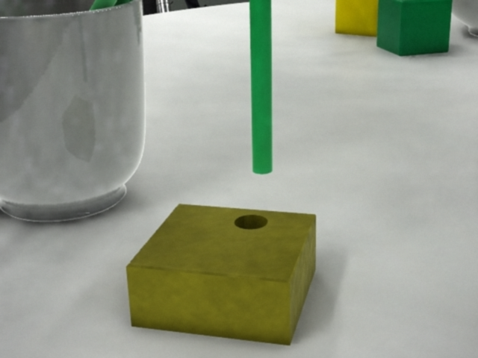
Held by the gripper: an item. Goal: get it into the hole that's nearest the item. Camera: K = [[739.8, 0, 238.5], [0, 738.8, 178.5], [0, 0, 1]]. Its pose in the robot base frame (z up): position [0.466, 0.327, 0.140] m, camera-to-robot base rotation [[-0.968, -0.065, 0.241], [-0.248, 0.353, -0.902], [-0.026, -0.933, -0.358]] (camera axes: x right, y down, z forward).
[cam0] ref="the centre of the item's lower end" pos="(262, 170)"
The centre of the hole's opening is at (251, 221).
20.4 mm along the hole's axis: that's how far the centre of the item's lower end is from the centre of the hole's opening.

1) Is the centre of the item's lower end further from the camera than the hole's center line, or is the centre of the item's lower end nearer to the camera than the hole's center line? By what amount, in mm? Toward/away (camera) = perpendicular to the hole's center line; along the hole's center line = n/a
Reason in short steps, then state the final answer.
Leading end at (262, 170), hole at (251, 221)
Gap along the axis ≈ 20.4 mm
Pushed straight in, it lands at (263, 220)
Its miss has a component of 1.1 px further from the camera
Scale that way ≈ 1.09 px/mm
Offset = 1.1 / 1.09 = 1.0 mm
So: Further, 1.0 mm
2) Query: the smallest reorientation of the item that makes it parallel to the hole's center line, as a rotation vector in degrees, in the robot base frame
[1, 0, 0]
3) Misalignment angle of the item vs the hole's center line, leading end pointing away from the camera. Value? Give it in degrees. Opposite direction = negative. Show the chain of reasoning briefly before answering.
If it were straight, the item would be seen about 70° from end-on
It's seen about 69° from end-on
Its rear end leans 70 - 69 = 1° nearer to the camera, so its leading end points further from the camera
So: 1
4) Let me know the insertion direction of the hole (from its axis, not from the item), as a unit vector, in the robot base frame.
[0.00, 0.00, -1.00]
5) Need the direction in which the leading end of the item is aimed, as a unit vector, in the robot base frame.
[0.00, -0.01, -1.00]
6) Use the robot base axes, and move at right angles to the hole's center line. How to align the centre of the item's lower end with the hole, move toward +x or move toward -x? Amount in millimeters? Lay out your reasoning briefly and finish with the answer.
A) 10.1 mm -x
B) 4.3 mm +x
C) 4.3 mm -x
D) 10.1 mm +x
Move to the right ≈ -4.7 mm, along [-0.97, -0.23, 0.00]
Move further from the camera ≈ -1.0 mm, along [0.23, -0.97, 0.00]
x: -4.7 × -0.97 + -1.0 × 0.23 = 4.3 mm
So: B
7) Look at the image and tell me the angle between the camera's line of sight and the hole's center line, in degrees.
66 degrees
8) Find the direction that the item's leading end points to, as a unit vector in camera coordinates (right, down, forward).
[0.03, 0.93, 0.37]
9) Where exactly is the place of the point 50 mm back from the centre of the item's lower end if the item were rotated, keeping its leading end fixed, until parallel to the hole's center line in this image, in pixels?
(260, 34)
